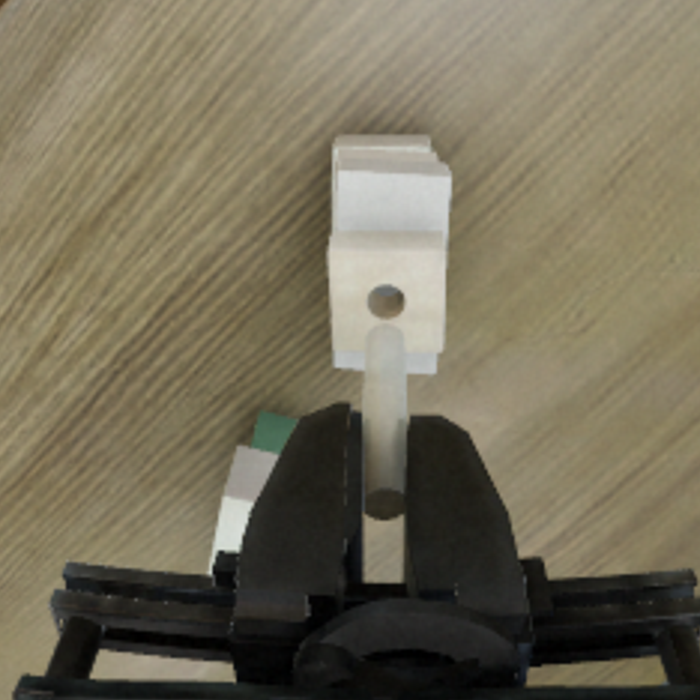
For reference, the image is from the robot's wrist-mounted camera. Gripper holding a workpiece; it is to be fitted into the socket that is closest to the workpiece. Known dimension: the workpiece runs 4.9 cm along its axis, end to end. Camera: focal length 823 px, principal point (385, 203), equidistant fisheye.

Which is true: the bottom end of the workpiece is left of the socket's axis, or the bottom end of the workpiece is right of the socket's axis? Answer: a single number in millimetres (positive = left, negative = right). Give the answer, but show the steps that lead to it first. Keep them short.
Leading end at (385, 339), socket at (386, 302)
Gap along the axis ≈ 30.7 mm
Pushed straight in, it lands at (386, 285)
Its miss has a component of 0.4 px left
Scale that way ≈ 3.9 px/mm
Offset = 0.4 / 3.9 = 0.1 mm
=> +0.1
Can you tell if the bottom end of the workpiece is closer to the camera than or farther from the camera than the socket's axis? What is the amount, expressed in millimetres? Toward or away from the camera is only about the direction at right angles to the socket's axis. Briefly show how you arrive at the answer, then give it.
Leading end at (385, 339), socket at (386, 302)
Gap along the axis ≈ 30.7 mm
Pushed straight in, it lands at (386, 285)
Its miss has a component of 17.5 px closer to the camera
Scale that way ≈ 3.56 px/mm
Offset = 17.5 / 3.56 = 4.9 mm
=> closer, 4.9 mm
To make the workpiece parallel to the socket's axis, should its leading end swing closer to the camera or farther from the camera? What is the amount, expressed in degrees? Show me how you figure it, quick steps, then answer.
Leading end at (385, 339)
30 mm back along its center line: (384, 432)
If it were straight, that would be at (384, 411)
The difference has a component of 21.9 px farther from the camera
At about 4.37 px/mm, that's 21.9 / 4.37 = 5.0 mm
Its back end leans asin(5.0 / 30) = 10° that way, so its leading end points closer to the camera
=> farther, 10°
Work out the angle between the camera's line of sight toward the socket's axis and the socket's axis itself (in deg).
25°
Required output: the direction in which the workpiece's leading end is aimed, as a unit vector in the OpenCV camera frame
[0.00, -0.46, 0.89]
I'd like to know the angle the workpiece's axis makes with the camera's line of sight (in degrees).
37°
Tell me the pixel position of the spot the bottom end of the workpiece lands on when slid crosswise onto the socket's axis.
(385, 359)
